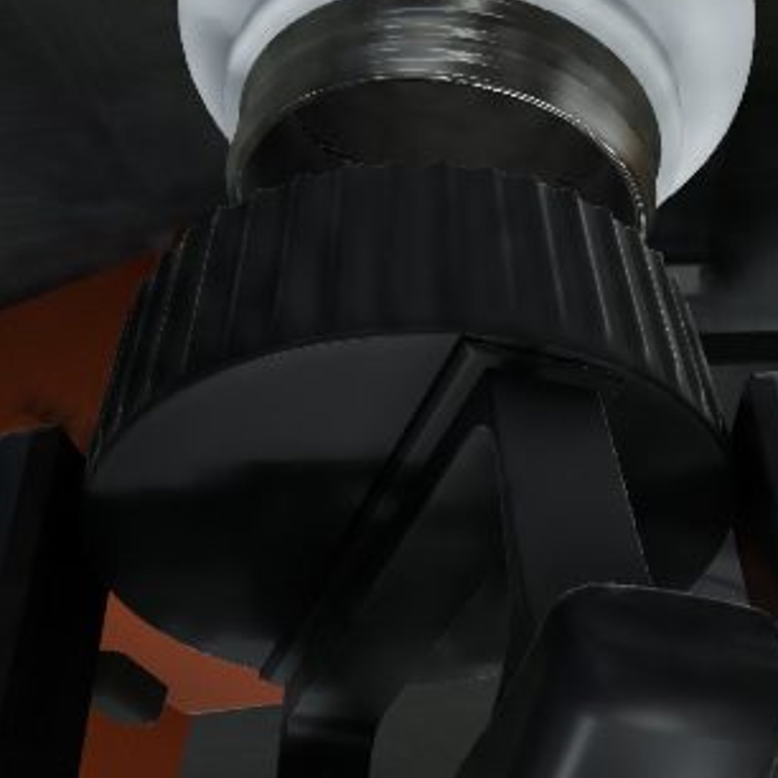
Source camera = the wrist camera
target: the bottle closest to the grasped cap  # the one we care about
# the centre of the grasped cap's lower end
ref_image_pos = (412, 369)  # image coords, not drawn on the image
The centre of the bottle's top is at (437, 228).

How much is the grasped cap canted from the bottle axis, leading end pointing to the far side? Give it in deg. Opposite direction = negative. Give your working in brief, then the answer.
If it were straight, the grasped cap would be seen about 59° from end-on
It's seen about 51° from end-on
Its tail end leans 59 - 51 = 8° to the near side, so its leading end points to the far side
So: 8

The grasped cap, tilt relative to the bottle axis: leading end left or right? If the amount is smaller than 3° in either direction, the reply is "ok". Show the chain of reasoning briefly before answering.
Leading end at (412, 369)
30 mm back along its center line: (416, 604)
If it were straight, that would be at (375, 619)
The difference has a component of 37.4 px right
At about 9.78 px/mm, that's 37.4 / 9.78 = 3.8 mm
Its tail end leans asin(3.8 / 30) = 7° that way, so its leading end points left
So: left

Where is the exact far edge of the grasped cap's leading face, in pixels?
(395, 522)

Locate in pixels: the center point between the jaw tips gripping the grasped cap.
(411, 380)

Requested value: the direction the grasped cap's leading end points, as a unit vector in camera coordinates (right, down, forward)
[-0.06, -0.65, 0.76]

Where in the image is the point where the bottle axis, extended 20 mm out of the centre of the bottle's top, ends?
(419, 352)

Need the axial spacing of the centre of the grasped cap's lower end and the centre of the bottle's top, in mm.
22.9 mm

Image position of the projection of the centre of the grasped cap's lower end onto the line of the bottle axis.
(417, 372)

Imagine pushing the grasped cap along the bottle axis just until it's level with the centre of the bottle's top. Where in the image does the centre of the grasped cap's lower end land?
(433, 225)
